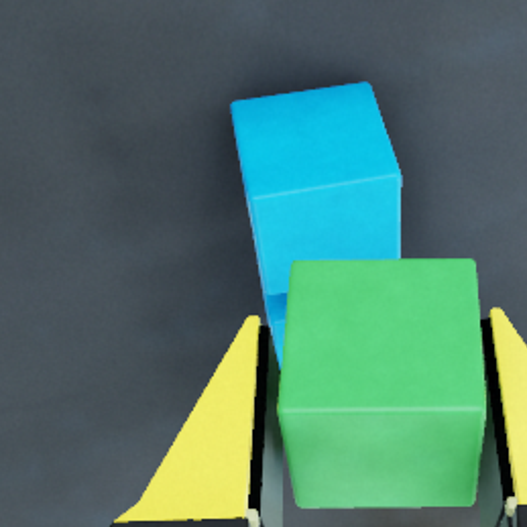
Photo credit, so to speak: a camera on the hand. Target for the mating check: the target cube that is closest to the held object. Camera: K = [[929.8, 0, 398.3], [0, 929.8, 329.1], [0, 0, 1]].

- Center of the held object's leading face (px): (384, 314)
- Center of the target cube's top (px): (330, 239)
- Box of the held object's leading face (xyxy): [289, 255, 475, 365]
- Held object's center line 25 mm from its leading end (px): (383, 438)
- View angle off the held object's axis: 51°
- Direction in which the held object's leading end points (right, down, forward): [-0.01, -0.79, 0.61]
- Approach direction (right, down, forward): [-0.23, -0.78, 0.58]
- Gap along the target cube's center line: 31.7 mm
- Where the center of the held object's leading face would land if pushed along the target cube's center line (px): (347, 187)
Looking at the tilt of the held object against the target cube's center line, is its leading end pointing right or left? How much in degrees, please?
Right, 13°
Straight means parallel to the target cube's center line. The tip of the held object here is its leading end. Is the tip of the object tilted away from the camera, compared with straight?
Yes
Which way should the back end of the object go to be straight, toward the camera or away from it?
Away from the camera, by 3°.
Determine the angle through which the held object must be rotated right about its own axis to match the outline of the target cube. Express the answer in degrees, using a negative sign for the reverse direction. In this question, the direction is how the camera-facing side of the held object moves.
1
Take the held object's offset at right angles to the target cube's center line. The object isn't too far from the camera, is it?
No, it isn't.
